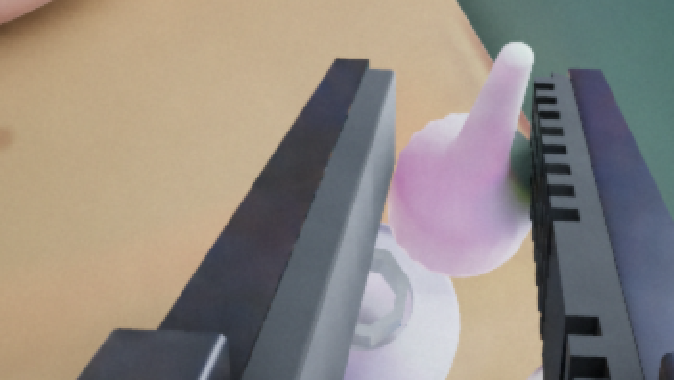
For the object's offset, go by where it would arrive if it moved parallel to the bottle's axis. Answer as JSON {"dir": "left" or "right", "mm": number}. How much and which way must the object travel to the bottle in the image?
{"dir": "left", "mm": 9}
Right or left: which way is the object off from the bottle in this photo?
It's off to the right.
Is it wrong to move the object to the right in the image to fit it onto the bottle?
Yes
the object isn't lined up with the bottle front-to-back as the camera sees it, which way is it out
back, away from the camera
